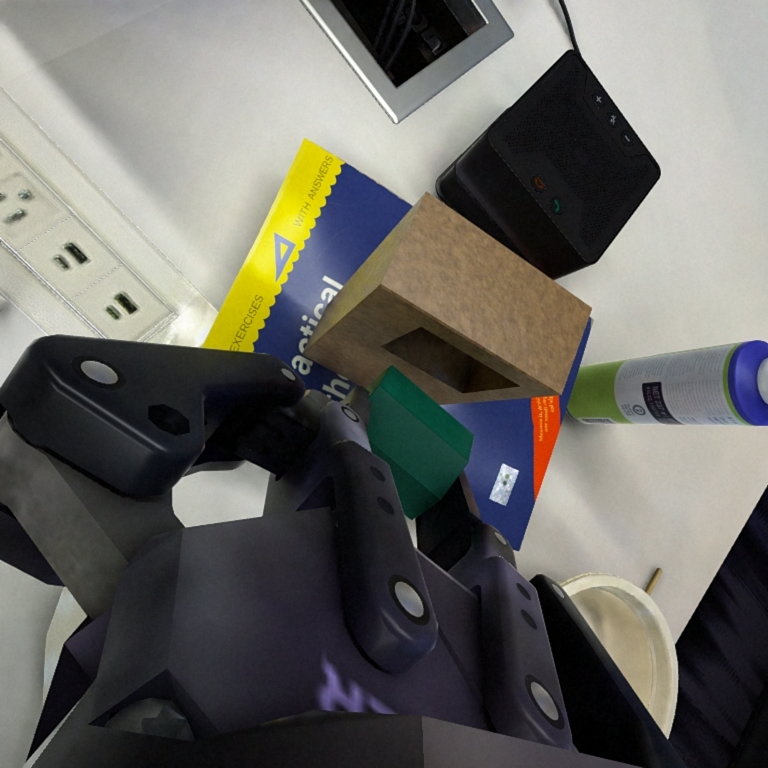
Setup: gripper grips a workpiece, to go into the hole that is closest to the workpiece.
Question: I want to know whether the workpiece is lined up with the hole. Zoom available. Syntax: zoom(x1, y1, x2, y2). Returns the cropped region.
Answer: zoom(340, 270, 600, 530)
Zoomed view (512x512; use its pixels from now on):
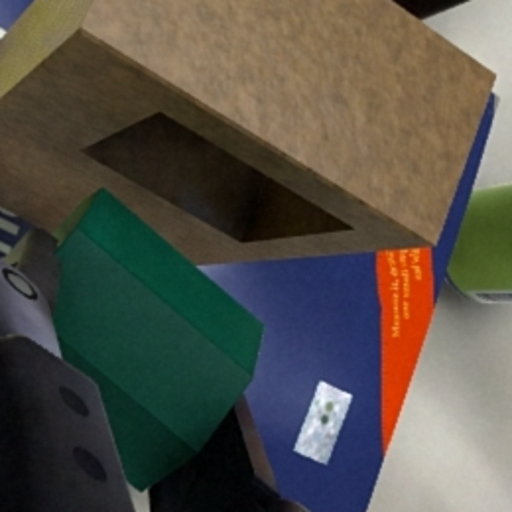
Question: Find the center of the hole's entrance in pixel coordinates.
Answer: [206, 186]
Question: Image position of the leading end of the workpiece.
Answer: [172, 259]
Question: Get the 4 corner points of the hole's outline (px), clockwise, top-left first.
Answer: [78, 150], [159, 111], [356, 229], [241, 243]
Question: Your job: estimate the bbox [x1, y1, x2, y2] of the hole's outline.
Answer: [78, 111, 356, 243]
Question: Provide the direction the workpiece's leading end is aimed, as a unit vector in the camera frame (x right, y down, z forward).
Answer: [0.62, -0.76, 0.20]
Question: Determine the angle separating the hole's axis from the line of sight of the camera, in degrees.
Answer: 71 degrees
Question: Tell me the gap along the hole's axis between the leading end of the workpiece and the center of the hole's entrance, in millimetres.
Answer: 14.8 mm
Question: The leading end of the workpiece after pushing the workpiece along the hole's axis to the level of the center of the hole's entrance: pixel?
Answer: [202, 191]
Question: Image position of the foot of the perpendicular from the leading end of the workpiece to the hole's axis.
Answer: [176, 256]
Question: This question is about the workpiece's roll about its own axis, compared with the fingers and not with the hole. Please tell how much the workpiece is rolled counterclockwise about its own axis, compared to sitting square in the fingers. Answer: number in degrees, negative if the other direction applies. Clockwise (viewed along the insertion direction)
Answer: 3
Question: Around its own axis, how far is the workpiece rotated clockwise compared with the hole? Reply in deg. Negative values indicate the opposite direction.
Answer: -8
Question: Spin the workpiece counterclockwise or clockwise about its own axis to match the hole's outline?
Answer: clockwise
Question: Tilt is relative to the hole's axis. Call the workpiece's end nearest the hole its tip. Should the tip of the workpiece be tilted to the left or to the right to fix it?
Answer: The tip should be tilted to the left.
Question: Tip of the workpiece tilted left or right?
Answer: Right
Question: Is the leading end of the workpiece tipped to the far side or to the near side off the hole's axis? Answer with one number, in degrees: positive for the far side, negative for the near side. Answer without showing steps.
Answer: 0
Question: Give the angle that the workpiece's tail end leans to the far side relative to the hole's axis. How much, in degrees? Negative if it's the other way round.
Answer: 0
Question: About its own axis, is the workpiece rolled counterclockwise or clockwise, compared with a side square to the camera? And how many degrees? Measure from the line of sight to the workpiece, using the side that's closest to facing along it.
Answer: clockwise, 11 degrees
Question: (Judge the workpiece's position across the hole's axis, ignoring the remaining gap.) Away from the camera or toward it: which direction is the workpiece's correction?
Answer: Toward the camera.
